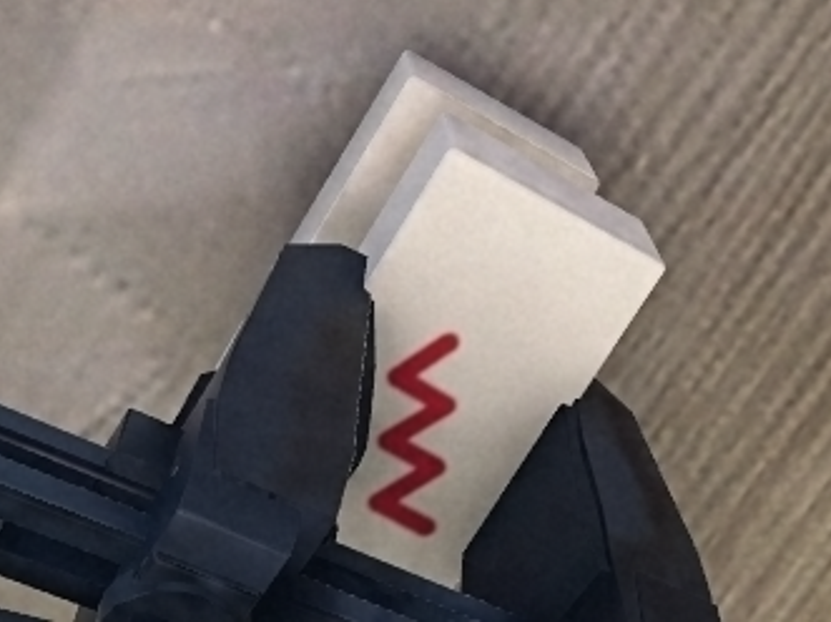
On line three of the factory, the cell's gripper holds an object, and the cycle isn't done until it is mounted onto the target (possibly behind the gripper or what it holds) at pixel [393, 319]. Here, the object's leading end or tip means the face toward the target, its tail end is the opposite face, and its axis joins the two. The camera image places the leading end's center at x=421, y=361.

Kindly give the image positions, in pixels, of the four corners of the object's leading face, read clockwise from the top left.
x=443, y=107, x=645, y=219, x=401, y=591, x=198, y=503

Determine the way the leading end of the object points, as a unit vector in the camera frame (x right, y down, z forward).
[-0.17, -0.30, 0.94]

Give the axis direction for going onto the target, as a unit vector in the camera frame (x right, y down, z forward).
[-0.19, -0.29, 0.94]

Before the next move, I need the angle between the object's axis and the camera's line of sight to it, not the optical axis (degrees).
26 degrees

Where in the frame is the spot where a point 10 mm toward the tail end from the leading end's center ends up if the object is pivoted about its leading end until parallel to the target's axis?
x=426, y=398

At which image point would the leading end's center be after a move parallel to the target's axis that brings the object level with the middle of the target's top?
x=415, y=321

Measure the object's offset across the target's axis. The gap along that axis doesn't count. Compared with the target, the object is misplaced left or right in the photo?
Right

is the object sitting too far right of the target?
yes

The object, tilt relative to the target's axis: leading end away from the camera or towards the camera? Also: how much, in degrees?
Towards, 1 degree

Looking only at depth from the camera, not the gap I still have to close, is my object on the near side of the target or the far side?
It's on the far side.

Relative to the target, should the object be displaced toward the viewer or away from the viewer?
Toward the viewer

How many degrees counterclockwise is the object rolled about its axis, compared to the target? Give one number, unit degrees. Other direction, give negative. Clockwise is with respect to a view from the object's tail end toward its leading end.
0

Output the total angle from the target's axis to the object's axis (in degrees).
1 degree
